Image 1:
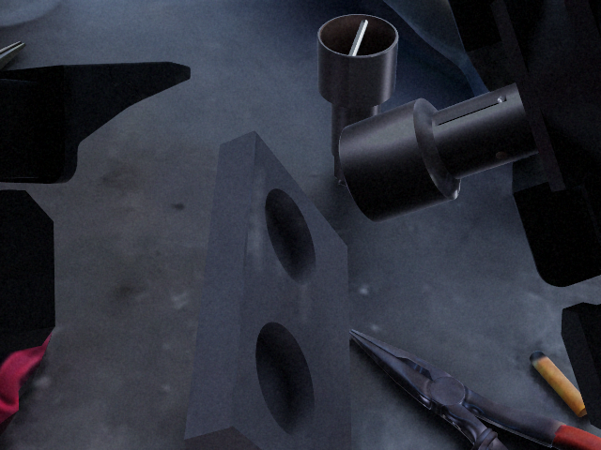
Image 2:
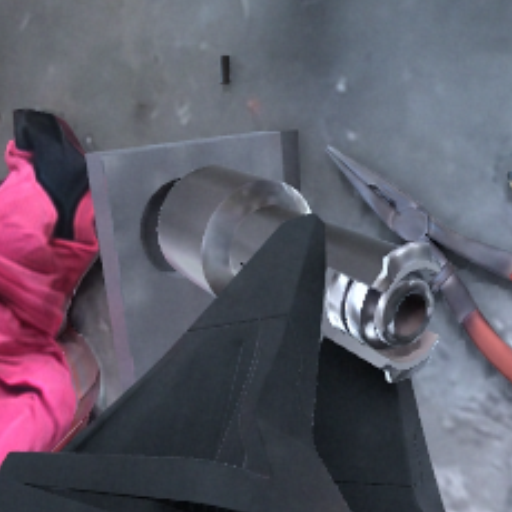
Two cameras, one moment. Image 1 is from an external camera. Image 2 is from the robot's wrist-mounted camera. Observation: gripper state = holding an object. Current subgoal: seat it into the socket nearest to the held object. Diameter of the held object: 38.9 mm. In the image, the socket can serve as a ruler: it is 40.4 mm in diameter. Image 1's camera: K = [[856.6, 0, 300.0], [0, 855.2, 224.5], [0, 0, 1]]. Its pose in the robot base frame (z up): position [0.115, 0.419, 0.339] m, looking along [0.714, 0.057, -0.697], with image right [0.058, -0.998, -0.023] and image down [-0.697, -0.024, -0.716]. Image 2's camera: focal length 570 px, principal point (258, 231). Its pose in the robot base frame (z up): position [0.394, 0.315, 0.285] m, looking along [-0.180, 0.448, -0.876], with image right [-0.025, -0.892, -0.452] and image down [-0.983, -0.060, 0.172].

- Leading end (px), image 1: (364, 174)
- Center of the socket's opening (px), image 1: (291, 236)
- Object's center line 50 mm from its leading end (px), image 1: (487, 131)
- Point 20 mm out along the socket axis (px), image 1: (336, 220)
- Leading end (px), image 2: (211, 223)
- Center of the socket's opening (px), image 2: (187, 227)
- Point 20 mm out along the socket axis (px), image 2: (212, 234)
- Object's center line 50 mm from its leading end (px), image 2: (301, 264)
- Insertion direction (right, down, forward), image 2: [-0.58, -0.13, 0.81]
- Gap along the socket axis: 37 mm
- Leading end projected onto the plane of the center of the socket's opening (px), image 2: (162, 211)
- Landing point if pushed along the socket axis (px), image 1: (279, 205)
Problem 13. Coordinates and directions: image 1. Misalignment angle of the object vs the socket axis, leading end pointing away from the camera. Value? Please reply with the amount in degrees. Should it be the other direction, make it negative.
+5.7
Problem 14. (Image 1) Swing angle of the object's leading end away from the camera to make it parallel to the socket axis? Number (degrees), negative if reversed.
-5.7
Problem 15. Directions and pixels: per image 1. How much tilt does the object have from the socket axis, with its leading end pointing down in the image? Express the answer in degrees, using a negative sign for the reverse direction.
-1.3
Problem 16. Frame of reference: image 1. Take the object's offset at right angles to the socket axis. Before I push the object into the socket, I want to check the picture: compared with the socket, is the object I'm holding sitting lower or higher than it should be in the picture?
higher
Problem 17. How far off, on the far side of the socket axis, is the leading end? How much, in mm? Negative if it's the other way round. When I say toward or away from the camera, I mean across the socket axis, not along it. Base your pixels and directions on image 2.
-13
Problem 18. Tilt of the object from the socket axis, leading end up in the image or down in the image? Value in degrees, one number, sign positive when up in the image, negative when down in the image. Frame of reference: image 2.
+5.8
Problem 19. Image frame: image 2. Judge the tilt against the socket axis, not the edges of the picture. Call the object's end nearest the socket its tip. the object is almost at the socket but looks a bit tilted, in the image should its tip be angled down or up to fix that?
its tip should be angled down.
